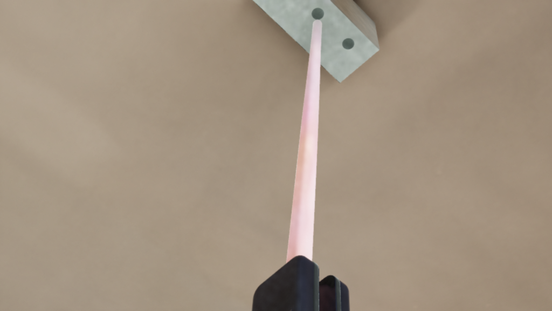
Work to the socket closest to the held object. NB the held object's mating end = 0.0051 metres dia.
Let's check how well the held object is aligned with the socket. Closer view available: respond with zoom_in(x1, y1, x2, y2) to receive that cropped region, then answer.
zoom_in(270, 0, 370, 100)
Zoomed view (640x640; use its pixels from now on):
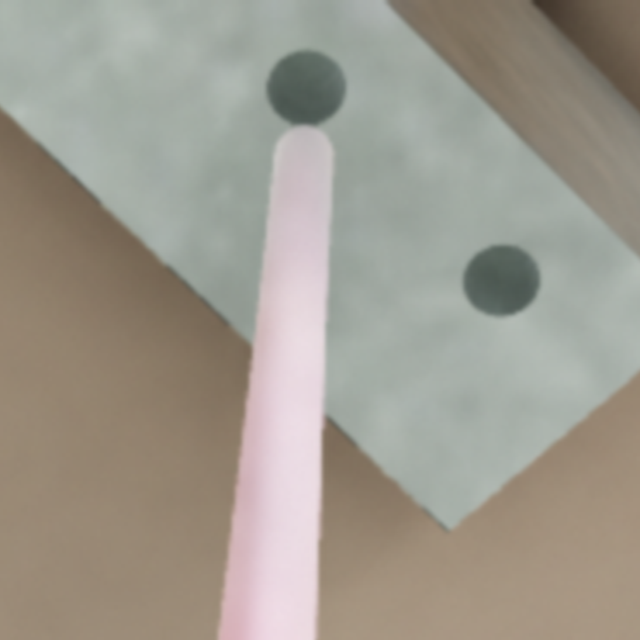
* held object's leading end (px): [304, 145]
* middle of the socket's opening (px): [306, 88]
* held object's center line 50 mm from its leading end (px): [283, 427]
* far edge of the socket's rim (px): [305, 126]
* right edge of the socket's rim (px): [346, 88]
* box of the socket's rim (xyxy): [266, 50, 346, 125]
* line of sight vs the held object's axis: 24°
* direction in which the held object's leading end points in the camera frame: [0.09, -0.58, 0.81]
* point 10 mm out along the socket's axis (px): [305, 131]
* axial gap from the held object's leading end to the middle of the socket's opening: 24.2 mm
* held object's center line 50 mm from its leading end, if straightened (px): [300, 411]
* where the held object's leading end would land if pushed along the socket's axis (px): [306, 39]
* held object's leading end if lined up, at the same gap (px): [304, 196]
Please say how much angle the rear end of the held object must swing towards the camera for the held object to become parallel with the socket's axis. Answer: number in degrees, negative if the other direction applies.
1
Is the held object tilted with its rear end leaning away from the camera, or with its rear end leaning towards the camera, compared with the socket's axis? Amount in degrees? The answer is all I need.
away, 1°
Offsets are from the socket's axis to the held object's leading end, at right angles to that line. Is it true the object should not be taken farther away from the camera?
No
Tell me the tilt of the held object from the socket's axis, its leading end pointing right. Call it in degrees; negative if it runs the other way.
1
